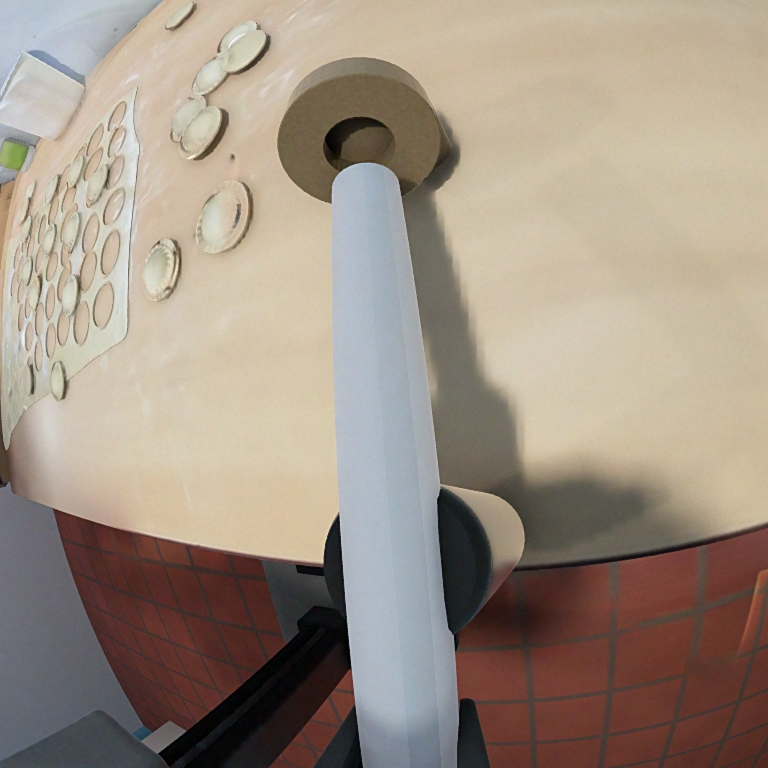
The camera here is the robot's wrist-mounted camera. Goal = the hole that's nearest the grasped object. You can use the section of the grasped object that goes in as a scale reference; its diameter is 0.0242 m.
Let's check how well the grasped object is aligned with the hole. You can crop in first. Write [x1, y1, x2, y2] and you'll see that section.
[110, 60, 530, 480]
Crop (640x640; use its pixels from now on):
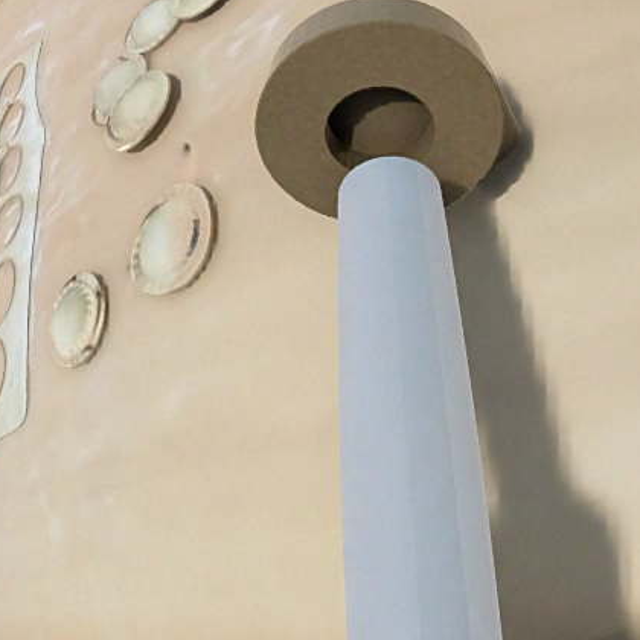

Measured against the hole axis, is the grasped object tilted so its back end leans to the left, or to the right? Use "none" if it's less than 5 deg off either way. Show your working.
Leading end at (389, 195)
50 mm back along its center line: (403, 364)
If it were straight, that would be at (398, 355)
The difference has a component of 3.9 px to the right
At about 5.38 px/mm, that's 3.9 / 5.38 = 0.7 mm
Its back end leans asin(0.7 / 50) = 1° that way, so its leading end points to the left
Final answer: none

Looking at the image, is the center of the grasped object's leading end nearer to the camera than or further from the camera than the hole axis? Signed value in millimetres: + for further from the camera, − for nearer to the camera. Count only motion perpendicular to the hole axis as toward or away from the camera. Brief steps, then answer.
Leading end at (389, 195), hole at (380, 133)
Gap along the axis ≈ 23.6 mm
Pushed straight in, it lands at (386, 145)
Its miss has a component of 12.7 px further from the camera
Scale that way ≈ 3.09 px/mm
Offset = 12.7 / 3.09 = 4.1 mm
Final answer: 4.1

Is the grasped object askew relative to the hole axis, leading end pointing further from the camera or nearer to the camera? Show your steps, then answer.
If it were straight, the grasped object would be seen about 36° from end-on
It's seen about 40° from end-on
Its back end leans 40 - 36 = 4° further from the camera, so its leading end points nearer to the camera
Final answer: nearer
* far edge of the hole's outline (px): (382, 176)
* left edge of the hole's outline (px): (324, 137)
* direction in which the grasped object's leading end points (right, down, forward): [-0.08, -0.93, 0.36]
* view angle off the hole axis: 30 deg
